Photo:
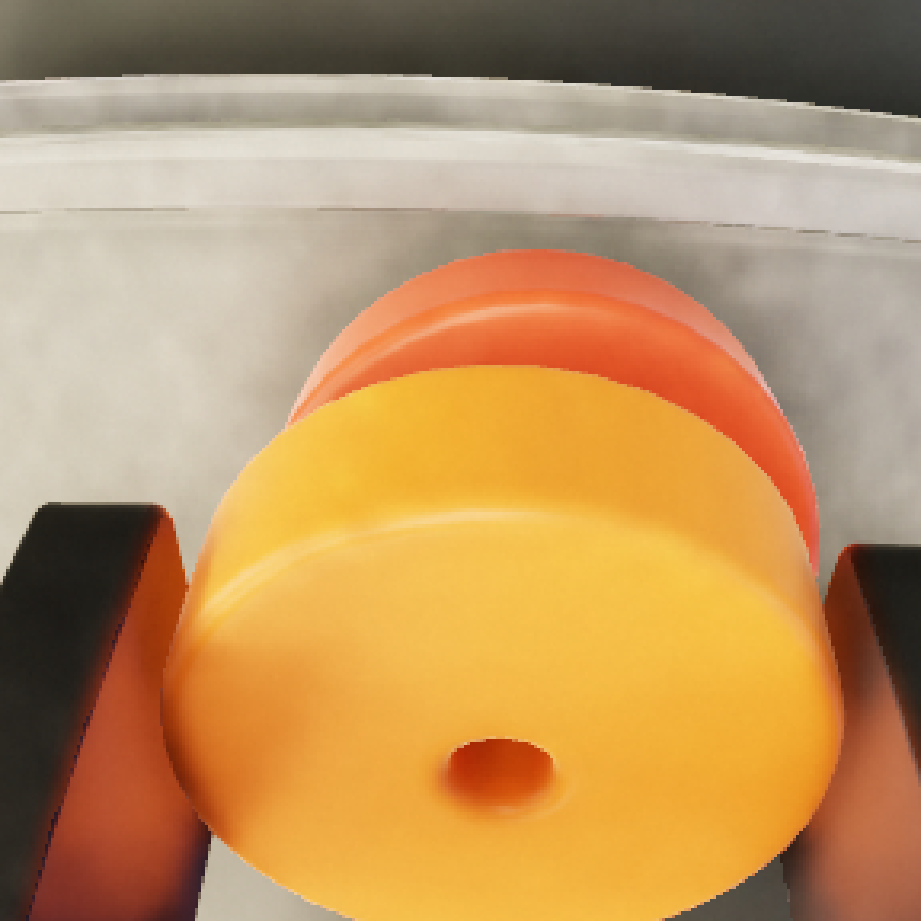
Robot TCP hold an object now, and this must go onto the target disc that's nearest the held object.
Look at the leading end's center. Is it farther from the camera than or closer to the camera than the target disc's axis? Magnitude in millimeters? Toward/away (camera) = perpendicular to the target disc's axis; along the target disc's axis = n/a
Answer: Farther, 0.3 mm
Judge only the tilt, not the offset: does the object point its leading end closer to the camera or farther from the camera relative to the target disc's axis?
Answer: Closer
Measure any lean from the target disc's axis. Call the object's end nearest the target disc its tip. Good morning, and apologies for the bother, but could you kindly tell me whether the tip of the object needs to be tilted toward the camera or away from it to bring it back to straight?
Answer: Away
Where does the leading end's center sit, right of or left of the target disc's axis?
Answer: Left
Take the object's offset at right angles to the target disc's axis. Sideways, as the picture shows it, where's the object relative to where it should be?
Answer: Too far left
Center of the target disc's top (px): (538, 578)
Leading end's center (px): (504, 616)
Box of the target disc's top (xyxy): [252, 301, 824, 800]
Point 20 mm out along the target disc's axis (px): (542, 803)
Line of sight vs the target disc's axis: 30°
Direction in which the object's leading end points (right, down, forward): [-0.01, -0.64, 0.77]
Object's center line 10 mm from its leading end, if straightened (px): (501, 724)
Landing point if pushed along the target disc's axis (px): (505, 582)
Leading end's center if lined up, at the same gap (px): (538, 613)
